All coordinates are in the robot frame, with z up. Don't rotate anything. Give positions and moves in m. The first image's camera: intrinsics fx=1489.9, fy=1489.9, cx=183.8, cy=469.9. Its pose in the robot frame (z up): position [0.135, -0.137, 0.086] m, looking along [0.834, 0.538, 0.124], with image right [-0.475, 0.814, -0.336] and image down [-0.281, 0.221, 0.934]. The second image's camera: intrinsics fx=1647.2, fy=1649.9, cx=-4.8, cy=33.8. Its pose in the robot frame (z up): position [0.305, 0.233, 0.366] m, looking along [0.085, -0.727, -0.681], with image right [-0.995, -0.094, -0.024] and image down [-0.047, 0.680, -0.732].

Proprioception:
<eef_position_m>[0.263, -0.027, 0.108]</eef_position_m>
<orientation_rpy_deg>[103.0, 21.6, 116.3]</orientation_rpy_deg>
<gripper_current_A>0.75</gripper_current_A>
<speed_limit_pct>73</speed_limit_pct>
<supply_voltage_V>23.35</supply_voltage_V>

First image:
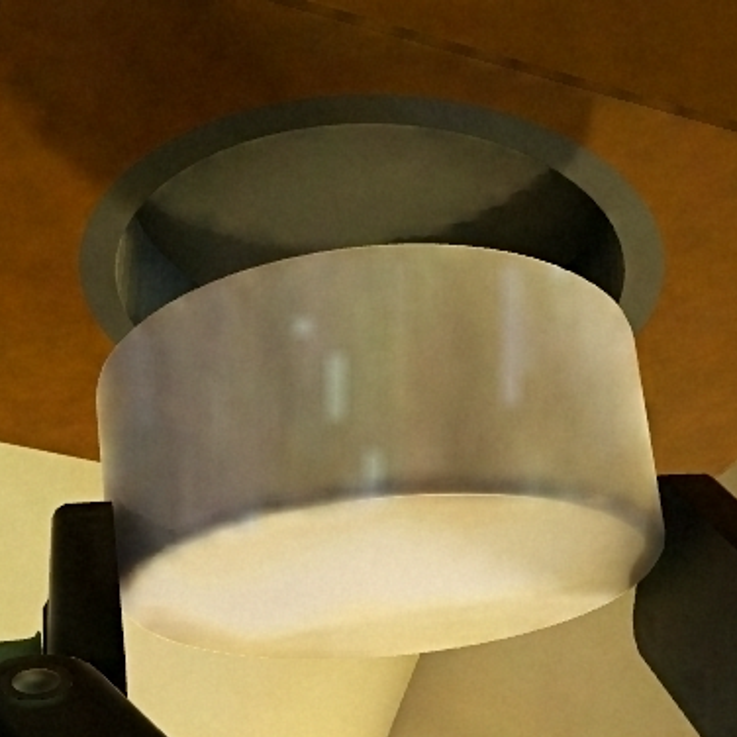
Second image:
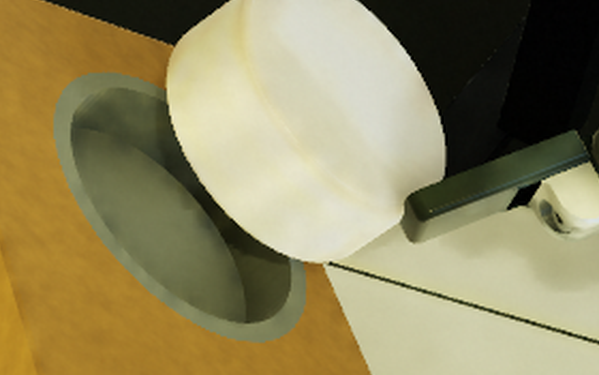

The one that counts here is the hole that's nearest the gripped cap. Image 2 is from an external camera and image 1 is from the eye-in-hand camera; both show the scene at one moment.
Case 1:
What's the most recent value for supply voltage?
23.35 V

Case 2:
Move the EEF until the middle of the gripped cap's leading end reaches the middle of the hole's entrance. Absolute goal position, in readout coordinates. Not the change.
[0.281, -0.017, 0.098]
